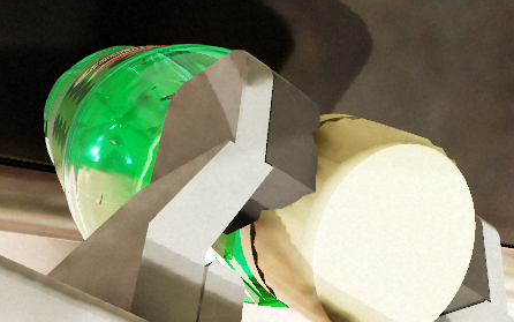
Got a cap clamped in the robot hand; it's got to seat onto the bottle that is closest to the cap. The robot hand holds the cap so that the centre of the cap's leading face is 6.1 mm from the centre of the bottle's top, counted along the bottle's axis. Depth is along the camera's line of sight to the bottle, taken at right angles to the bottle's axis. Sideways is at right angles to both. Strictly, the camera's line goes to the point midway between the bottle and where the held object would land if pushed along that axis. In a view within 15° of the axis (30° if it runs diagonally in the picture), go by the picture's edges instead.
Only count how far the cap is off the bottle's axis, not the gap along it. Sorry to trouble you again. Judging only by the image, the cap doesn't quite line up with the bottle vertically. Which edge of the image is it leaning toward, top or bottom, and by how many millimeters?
Top, 5.5 mm

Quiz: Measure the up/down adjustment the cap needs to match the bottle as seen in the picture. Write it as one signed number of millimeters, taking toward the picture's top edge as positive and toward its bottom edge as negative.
-5.5 mm

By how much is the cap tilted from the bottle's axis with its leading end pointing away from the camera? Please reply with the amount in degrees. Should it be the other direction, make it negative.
-13
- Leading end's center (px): [326, 210]
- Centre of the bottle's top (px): [298, 234]
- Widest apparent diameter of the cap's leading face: 198 px
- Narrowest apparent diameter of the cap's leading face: 157 px
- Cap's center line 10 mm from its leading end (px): [363, 227]
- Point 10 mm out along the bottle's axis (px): [320, 247]
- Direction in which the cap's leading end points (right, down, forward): [-0.53, -0.08, 0.85]
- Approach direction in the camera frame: [-0.34, 0.01, 0.94]
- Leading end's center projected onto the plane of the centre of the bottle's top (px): [313, 203]
